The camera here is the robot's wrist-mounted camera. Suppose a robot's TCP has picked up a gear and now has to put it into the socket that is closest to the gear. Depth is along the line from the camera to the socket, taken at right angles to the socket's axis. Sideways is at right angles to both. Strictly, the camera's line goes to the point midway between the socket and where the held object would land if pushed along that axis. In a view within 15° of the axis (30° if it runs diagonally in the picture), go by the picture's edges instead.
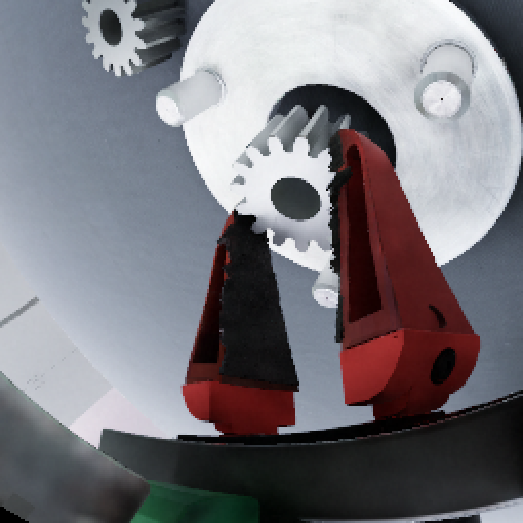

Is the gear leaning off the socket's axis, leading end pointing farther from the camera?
yes
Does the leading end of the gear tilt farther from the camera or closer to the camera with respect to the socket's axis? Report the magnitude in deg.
farther, 8°
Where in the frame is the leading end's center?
[316, 160]
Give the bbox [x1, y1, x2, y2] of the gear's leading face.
[260, 104, 377, 210]
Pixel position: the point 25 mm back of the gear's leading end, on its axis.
[295, 199]
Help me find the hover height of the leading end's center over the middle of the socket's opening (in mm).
9 mm
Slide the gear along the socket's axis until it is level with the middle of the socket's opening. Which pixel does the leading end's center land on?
[326, 148]
